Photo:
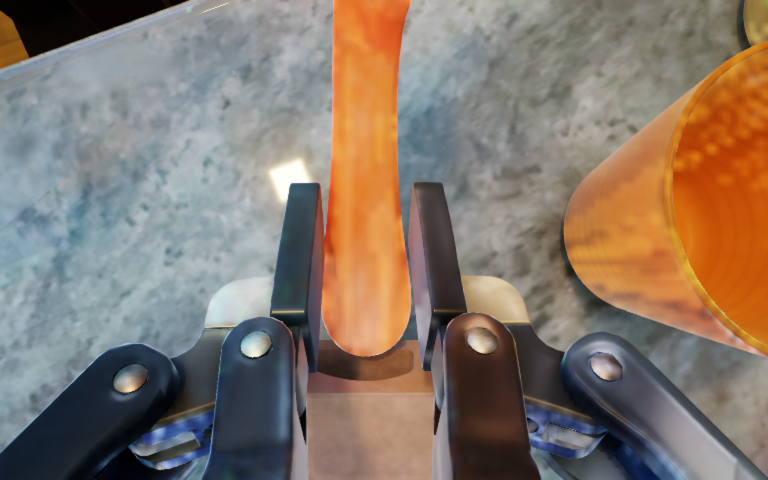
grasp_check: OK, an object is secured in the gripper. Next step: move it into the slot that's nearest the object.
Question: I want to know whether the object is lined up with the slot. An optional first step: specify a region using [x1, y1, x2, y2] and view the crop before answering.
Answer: [80, 0, 530, 450]
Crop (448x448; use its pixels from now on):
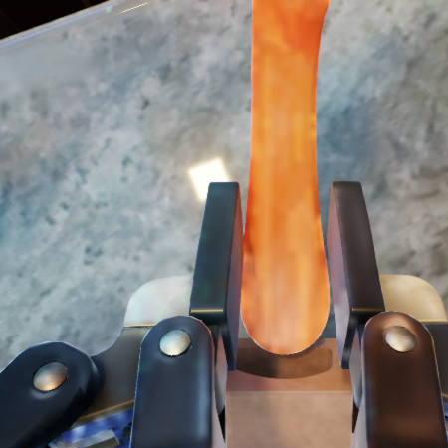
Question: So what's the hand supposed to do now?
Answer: Tilt the object's rear end 8.9° further from the camera, pivoting on its leading end. Move the object 1.9 mm nearer to the camera. Then slide it straight in.
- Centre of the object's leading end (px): (283,346)
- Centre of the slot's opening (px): (282,362)
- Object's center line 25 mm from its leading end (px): (285,280)
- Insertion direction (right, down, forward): [-0.04, 0.89, 0.45]
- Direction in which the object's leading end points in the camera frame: [-0.04, 0.81, 0.59]
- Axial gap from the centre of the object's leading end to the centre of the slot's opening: 4.4 mm
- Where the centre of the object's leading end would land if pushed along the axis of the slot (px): (283,358)
